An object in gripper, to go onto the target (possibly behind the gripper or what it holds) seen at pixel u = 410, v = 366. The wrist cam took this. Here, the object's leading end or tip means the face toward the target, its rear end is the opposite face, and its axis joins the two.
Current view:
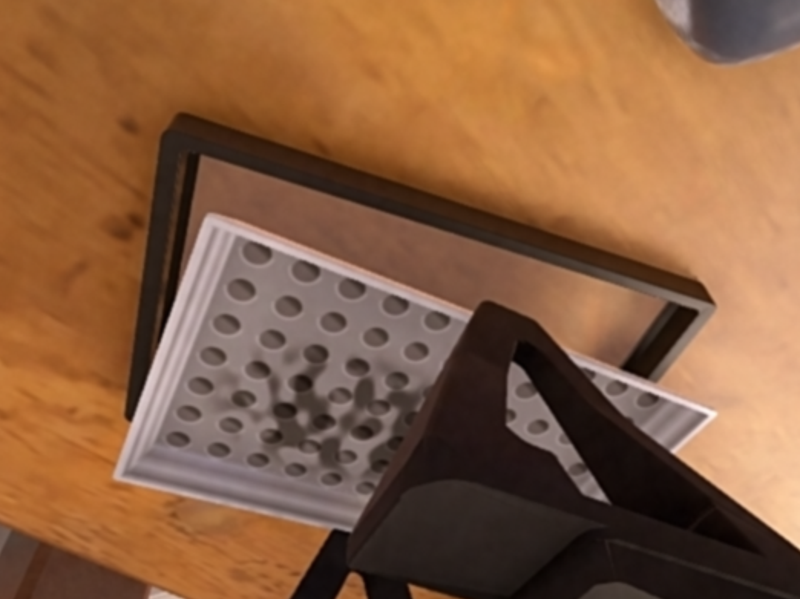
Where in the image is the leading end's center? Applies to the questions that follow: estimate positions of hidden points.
(414, 415)

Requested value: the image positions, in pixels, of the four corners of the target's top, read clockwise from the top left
(159, 124), (723, 305), (557, 507), (121, 422)

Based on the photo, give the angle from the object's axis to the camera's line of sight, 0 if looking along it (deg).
46.7°

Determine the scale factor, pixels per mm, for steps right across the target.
3.7

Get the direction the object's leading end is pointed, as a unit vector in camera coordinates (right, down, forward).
[-0.08, -0.65, 0.76]

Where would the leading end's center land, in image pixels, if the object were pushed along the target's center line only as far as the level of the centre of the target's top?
(413, 383)

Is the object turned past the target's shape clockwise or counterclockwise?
clockwise

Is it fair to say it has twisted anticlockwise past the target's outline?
No

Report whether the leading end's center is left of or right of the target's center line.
right

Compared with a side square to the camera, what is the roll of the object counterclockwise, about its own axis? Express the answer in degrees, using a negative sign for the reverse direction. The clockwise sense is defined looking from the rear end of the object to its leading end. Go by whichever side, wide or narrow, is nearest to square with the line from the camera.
-29.9

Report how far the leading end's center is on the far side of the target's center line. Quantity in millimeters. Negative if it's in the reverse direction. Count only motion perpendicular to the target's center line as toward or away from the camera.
7

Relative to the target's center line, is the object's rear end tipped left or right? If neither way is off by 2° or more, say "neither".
neither
